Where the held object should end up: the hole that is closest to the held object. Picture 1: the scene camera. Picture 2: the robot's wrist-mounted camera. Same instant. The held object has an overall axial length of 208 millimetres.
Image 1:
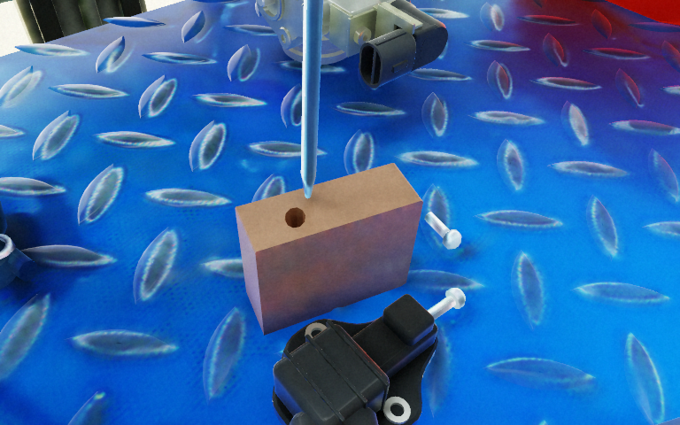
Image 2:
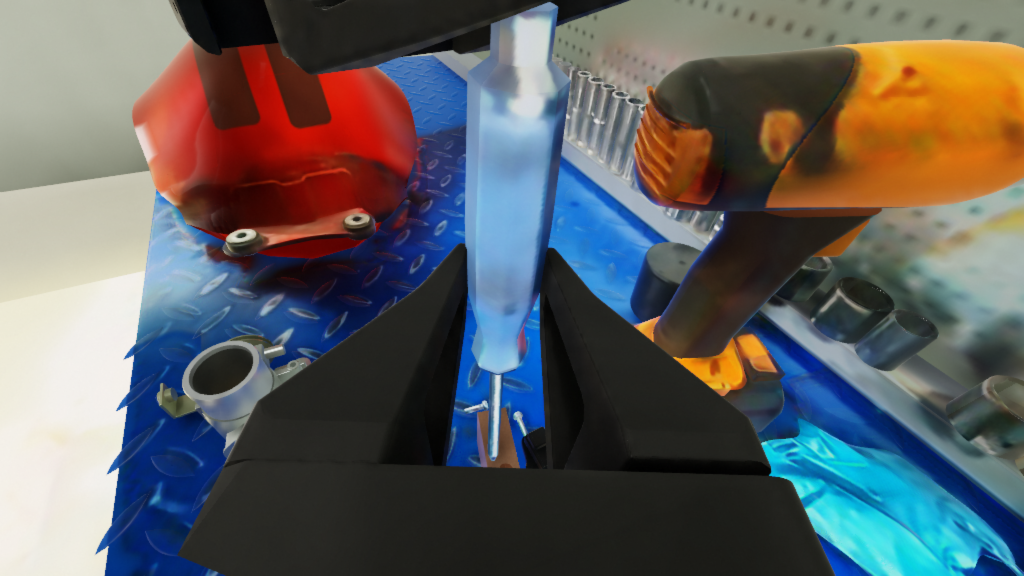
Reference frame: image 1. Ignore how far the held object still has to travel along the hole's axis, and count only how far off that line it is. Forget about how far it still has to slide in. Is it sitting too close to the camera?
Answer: No

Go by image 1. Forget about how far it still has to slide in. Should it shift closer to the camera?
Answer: Yes

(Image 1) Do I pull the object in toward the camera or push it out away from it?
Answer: Pull it in toward the camera, 8.1 mm.

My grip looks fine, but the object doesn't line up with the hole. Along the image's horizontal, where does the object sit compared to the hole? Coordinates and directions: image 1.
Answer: To the right of it.

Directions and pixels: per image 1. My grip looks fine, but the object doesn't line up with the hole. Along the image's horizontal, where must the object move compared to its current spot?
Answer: To the left of it.
